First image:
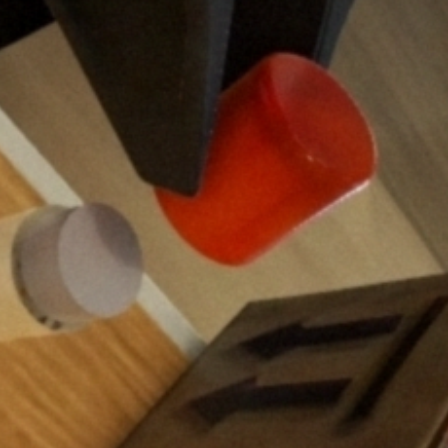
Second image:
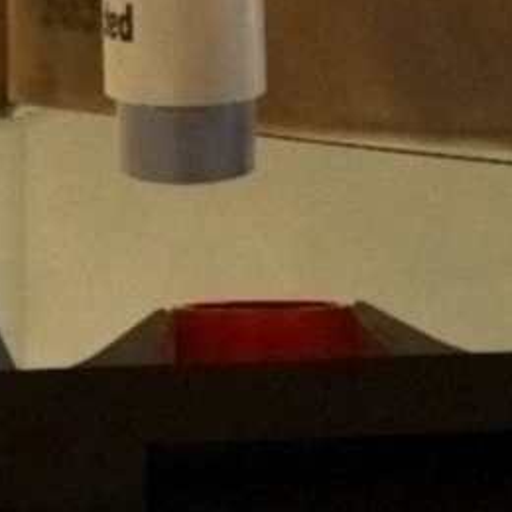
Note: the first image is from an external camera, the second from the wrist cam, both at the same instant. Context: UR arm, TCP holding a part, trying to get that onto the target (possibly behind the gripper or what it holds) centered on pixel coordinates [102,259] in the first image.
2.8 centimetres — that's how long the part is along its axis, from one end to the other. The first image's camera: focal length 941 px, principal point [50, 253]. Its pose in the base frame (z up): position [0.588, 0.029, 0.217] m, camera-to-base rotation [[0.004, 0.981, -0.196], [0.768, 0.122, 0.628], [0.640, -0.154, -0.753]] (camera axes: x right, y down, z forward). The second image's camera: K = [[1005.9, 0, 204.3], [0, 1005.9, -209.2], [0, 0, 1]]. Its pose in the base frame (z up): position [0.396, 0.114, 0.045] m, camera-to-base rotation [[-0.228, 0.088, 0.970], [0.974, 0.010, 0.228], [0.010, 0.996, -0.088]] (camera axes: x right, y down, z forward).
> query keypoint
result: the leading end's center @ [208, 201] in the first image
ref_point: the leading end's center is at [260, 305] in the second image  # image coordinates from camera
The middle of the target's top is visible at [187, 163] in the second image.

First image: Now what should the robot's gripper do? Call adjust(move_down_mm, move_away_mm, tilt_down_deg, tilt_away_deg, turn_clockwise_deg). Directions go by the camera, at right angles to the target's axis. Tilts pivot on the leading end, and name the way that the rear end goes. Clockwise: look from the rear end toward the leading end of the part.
adjust(5.9, -11.3, 19, -2, 0)
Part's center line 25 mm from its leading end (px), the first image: [310, 123]
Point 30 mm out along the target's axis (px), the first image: [226, 232]
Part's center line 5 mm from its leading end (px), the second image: [261, 343]
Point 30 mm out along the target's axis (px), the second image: [188, 363]
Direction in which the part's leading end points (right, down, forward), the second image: [-0.01, -0.91, 0.41]
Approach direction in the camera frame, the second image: [-0.01, -1.00, 0.09]
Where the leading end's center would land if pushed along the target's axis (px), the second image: [258, 175]
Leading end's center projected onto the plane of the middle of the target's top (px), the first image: [135, 220]
